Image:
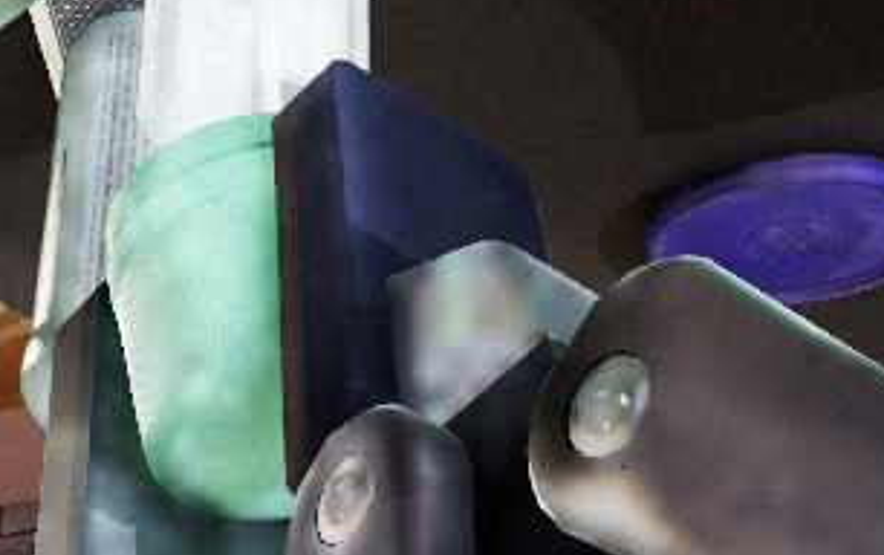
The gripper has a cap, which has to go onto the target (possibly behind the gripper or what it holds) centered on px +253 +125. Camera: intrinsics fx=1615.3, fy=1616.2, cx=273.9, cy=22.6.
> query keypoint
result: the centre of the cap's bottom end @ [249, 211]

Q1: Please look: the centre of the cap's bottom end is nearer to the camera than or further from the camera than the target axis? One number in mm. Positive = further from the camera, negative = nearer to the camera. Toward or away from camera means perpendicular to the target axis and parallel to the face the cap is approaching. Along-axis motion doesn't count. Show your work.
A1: Leading end at [249, 211], target at [253, 125]
Gap along the axis ≈ 8.3 mm
Pushed straight on, it lands at [252, 127]
Its miss has a component of 1.9 px further from the camera
Scale that way ≈ 5.67 px/mm
Offset = 1.9 / 5.67 = 0.3 mm
Final answer: 0.3

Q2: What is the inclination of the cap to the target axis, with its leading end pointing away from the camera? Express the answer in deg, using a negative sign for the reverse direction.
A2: 13

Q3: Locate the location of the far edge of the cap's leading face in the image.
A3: [253, 299]

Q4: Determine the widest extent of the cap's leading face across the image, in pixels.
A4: 290

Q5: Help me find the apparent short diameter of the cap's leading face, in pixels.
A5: 183

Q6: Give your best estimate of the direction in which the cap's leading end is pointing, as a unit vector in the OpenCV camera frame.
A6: [-0.21, -0.67, 0.71]

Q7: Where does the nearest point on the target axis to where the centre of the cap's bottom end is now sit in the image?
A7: [250, 209]

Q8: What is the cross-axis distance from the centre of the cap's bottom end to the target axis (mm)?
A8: 0.3

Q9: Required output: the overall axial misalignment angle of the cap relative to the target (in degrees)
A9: 19
